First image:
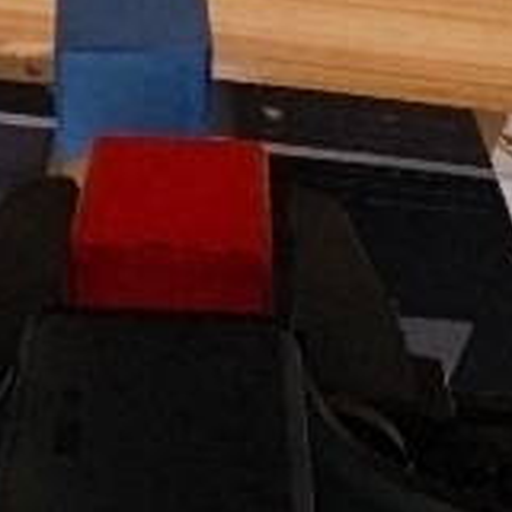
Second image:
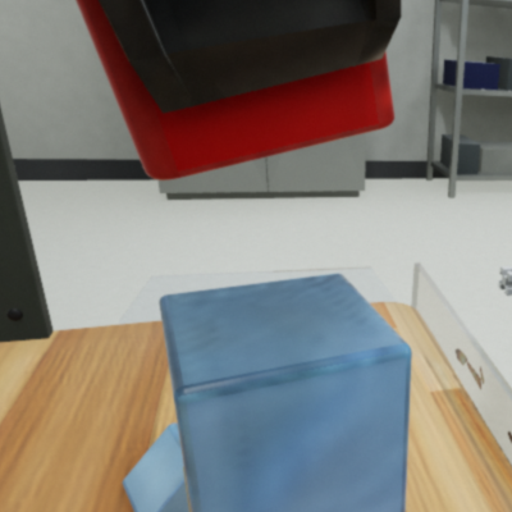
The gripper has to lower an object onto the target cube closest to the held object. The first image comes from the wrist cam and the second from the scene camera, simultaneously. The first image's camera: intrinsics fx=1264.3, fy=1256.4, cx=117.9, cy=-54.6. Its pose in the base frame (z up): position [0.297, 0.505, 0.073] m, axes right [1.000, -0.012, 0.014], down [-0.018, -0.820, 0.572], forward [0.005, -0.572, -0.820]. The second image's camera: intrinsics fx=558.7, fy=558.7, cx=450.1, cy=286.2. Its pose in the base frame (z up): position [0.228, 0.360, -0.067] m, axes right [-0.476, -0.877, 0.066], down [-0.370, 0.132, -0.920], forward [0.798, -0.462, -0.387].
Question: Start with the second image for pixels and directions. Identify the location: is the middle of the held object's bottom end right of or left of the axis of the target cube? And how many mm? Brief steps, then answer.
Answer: Leading end at (258, 124), target cube at (278, 317)
Gap along the axis ≈ 25.4 mm
Pushed straight on, it lands at (270, 299)
Its miss has a component of 6.6 px left
Scale that way ≈ 7.24 px/mm
Offset = 6.6 / 7.24 = 0.9 mm
Final answer: 0.9 mm left
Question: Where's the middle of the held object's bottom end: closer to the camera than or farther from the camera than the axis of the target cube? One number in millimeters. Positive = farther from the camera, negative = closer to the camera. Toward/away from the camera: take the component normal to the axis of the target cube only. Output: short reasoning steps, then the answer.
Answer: The second image: leading end at (258, 124), target cube at (278, 317)
The first image: leading end at (176, 208), target cube at (133, 106)
Let g be the gap along the axis, d the offset away from the second image's camera, and s the offset to the right in the second image
s ≈ -0.9 mm
In the second image it looks 25.7 mm out along the axis: 0.9 g + 0.44 d = 25.7
In the first image it looks 6.6 mm across the axis (right is positive): 0.98 d - 0.21 s = 6.6
Solving: g = 25.4 mm, d = 6.5 mm
Final answer: 6.5
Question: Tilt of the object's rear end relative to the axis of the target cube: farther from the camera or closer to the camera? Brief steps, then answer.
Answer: If it were straight, the object would be seen about 83° from end-on
It's seen about 75° from end-on
Its rear end leans 83 - 75 = 8° closer to the camera, so its leading end points farther from the camera
Final answer: Closer
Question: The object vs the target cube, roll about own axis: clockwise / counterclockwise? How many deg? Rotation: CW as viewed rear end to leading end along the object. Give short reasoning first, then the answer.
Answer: Across its leading end, its midline runs from (141, 149) to (360, 101)
Matched to the target cube, that would run from (141, 149) to (360, 101)
So it's rolled about 0°
Final answer: 0°
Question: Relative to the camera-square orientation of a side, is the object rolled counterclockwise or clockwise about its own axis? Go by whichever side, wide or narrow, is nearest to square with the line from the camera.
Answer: Counterclockwise
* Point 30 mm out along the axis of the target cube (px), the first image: (138, 228)
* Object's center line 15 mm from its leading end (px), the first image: (173, 262)
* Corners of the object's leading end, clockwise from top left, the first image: (89, 131), (268, 138), (260, 282), (91, 274)
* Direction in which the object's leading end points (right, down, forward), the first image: [0.08, -0.38, 0.92]
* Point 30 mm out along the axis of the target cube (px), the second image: (264, 92)
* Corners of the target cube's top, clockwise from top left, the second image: (156, 292), (343, 269), (415, 346), (171, 395)
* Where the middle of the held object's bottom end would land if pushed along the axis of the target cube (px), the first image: (169, 107)
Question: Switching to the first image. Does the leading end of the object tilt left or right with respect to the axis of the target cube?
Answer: Right
